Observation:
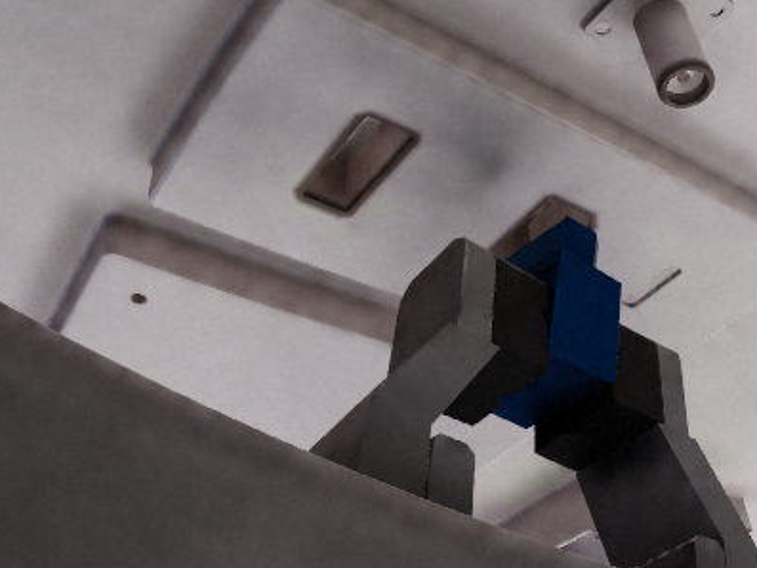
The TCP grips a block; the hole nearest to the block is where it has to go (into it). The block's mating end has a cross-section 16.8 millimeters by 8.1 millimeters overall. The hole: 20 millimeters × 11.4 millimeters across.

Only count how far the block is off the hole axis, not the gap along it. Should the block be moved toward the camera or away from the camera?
away from the camera

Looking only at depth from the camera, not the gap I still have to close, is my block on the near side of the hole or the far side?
It's on the near side.

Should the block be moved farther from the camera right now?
Yes

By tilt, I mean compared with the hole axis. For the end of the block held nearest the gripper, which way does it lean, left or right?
left

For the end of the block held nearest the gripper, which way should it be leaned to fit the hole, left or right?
right

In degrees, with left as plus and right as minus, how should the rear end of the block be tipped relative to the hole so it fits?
-14°

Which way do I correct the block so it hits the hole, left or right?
left
